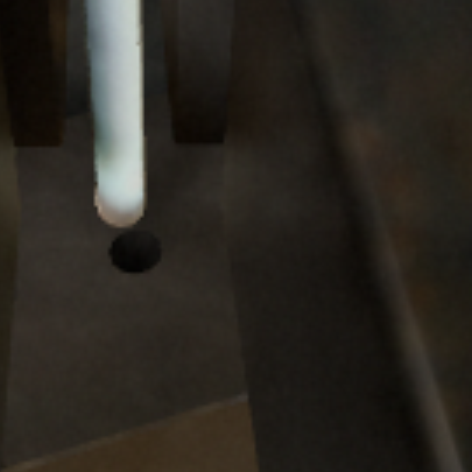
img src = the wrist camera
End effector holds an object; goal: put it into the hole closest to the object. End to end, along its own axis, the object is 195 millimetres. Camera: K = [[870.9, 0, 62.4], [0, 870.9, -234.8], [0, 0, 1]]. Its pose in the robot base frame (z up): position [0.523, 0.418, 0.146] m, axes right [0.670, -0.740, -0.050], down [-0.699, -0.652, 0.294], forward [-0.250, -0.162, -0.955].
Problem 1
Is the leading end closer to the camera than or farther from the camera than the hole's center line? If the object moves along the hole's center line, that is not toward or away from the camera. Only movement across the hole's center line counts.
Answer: farther
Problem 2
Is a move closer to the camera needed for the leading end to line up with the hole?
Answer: yes
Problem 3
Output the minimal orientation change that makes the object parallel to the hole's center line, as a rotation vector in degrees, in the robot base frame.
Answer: [-10, 8, 5]
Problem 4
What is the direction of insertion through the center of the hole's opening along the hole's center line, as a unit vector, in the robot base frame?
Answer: [-0.64, -0.77, 0.00]
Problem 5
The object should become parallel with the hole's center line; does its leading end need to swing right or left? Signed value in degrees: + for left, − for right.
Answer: -4
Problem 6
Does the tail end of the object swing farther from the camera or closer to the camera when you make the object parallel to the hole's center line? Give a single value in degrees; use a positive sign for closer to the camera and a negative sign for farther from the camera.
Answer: -13
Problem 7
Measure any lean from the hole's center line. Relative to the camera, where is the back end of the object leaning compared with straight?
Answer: Toward the camera
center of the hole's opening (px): (135, 251)
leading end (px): (120, 206)
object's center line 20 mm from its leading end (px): (117, 126)
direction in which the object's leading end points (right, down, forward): [0.06, 0.86, 0.50]
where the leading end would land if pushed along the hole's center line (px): (125, 237)
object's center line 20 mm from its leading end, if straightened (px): (105, 104)
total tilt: 14°
